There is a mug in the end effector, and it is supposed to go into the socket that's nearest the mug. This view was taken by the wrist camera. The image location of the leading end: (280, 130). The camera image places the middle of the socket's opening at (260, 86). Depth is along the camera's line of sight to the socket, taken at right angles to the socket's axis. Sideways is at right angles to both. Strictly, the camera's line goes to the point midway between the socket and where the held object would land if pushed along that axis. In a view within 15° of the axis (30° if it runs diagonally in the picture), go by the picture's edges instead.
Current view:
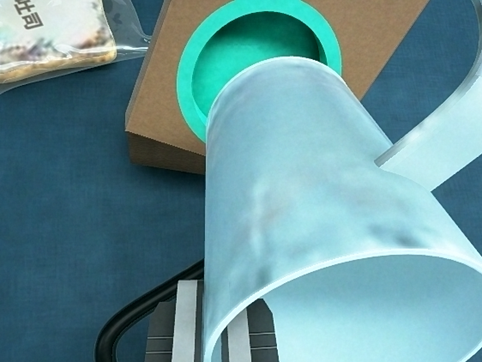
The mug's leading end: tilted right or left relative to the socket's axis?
right

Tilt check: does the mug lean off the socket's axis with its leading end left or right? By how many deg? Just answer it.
right, 4°

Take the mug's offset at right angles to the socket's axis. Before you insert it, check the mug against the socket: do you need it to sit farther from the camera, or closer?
Closer

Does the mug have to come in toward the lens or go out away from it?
in

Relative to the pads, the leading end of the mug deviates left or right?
left
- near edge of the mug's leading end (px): (249, 65)
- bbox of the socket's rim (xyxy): [191, 11, 327, 146]
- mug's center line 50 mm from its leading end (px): (306, 209)
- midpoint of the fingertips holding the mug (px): (212, 319)
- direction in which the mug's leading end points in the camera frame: [-0.12, -0.72, 0.68]
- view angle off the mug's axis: 34°
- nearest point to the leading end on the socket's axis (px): (278, 123)
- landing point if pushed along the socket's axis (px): (263, 93)
